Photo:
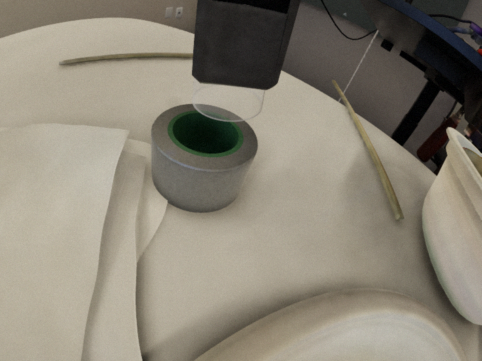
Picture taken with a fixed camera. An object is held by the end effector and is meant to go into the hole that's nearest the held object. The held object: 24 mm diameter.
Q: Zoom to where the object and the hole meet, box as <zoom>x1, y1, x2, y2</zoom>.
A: <zoom>160, 60, 310, 210</zoom>
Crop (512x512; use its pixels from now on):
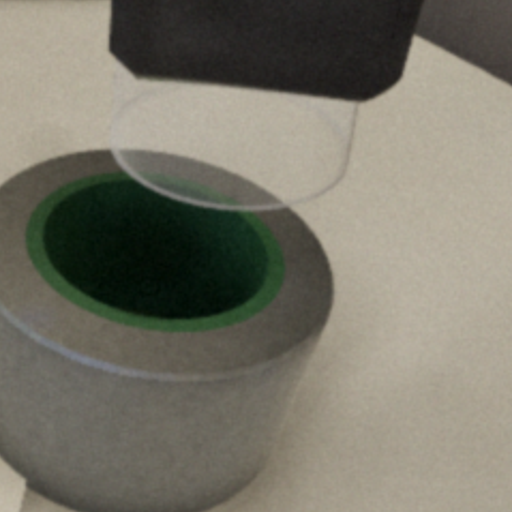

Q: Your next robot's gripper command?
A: Tilt the object's top 6.8° right and 4.3° to the far side, pivoting on its leading end. Move the object 4.9 mm left. Then guide it straight in.
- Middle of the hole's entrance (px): x=157, y=241
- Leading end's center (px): x=230, y=139
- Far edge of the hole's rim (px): x=173, y=184
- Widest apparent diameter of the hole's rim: 228 px
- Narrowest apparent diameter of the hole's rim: 134 px
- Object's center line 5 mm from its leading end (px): x=235, y=96
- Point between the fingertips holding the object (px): x=251, y=14
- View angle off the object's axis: 58.4°
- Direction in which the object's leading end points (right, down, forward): [-0.14, 0.62, 0.77]

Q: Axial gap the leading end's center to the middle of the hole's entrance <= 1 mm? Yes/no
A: No
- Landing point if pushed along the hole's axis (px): x=200, y=251
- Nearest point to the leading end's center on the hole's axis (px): x=182, y=128
